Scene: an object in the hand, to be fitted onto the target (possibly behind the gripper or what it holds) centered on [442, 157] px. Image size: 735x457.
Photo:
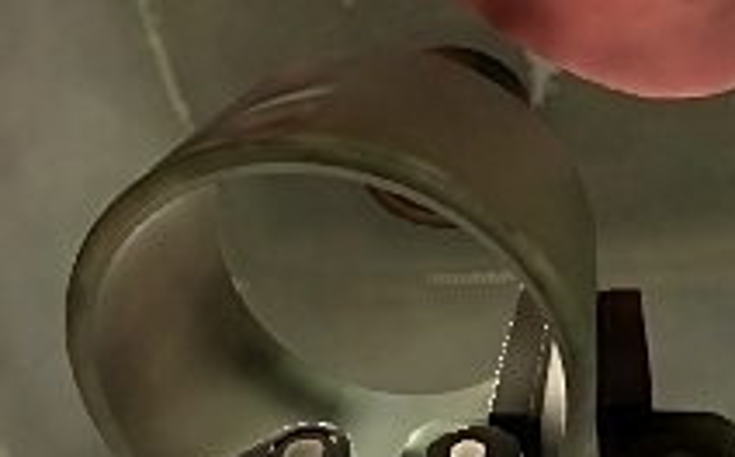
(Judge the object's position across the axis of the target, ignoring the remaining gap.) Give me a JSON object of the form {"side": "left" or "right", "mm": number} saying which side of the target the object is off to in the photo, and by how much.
{"side": "left", "mm": 5.2}

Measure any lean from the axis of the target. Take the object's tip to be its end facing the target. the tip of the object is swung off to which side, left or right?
right

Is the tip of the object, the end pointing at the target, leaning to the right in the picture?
Yes
